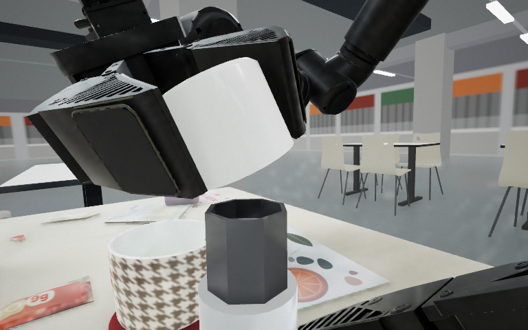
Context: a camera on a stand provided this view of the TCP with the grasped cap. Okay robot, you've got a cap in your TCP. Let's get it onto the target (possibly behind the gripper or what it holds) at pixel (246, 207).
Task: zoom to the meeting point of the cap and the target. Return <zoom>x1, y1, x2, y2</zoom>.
<zoom>150, 40, 370, 260</zoom>
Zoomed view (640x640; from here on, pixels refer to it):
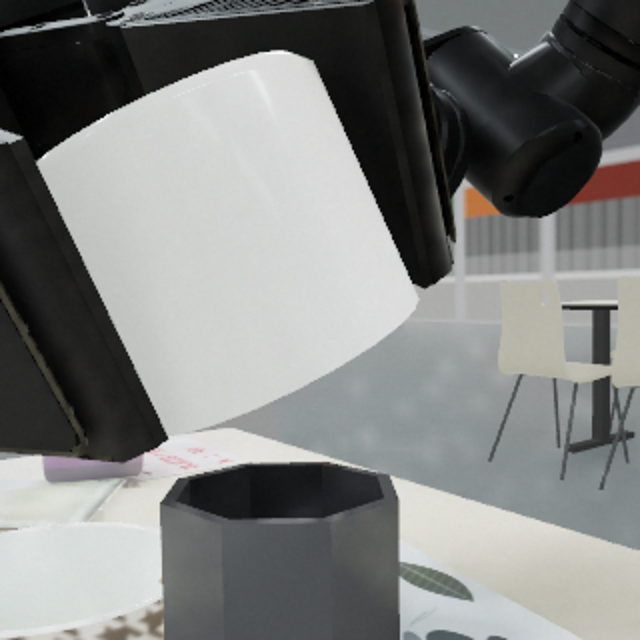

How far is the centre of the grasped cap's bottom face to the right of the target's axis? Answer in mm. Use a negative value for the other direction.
0

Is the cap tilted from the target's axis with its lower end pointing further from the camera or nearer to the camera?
Further

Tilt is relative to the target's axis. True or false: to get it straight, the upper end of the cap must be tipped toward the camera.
False

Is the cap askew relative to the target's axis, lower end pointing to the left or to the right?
Right
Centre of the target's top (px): (281, 488)
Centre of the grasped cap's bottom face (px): (281, 359)
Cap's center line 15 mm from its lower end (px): (214, 224)
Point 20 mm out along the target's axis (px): (278, 294)
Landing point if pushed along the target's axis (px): (284, 487)
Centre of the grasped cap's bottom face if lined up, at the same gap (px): (279, 359)
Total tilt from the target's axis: 26°
